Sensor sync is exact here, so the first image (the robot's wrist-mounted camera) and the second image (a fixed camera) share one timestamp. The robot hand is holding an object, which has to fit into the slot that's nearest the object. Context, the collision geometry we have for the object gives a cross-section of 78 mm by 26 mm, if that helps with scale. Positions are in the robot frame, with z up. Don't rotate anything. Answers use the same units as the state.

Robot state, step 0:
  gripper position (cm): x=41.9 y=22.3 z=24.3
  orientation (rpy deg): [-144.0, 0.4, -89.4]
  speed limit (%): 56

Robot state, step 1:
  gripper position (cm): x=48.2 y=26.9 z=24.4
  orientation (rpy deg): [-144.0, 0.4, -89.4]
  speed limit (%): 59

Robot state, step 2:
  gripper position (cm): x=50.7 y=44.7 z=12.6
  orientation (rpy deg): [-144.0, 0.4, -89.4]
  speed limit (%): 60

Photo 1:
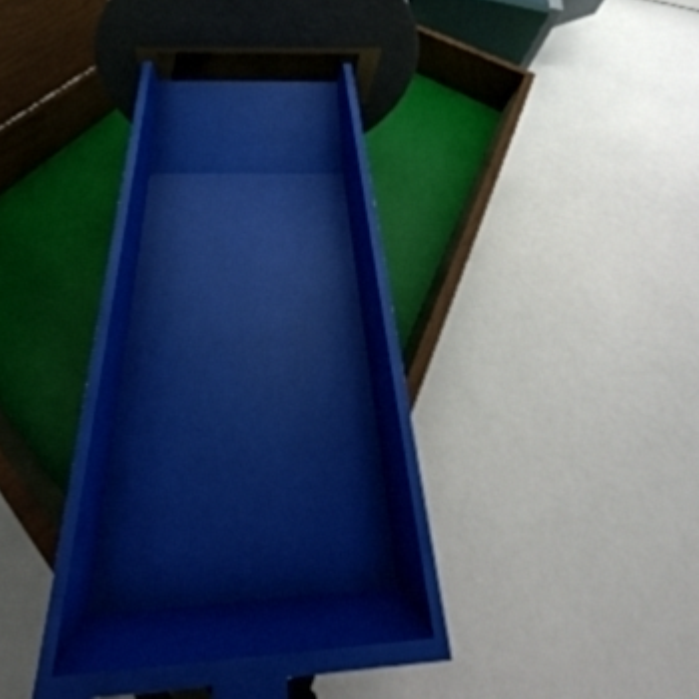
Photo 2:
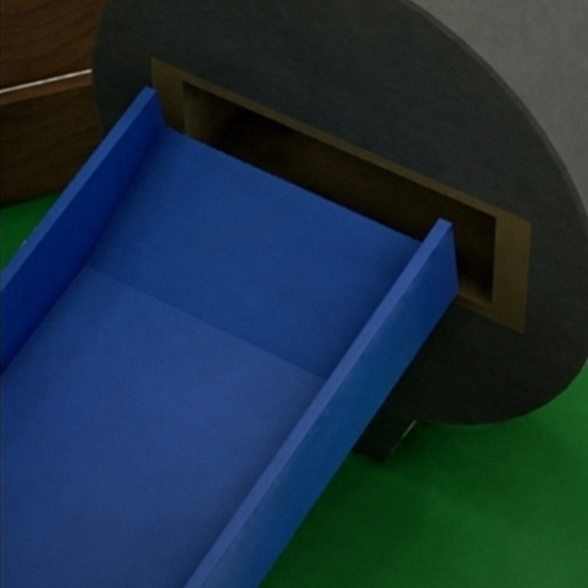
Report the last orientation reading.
[-144.0, 0.4, -89.4]
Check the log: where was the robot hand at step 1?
x=48.2 y=26.9 z=24.4
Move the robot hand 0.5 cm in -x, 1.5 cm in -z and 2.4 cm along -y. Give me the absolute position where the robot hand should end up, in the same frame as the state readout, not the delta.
x=50.2 y=42.3 z=11.1
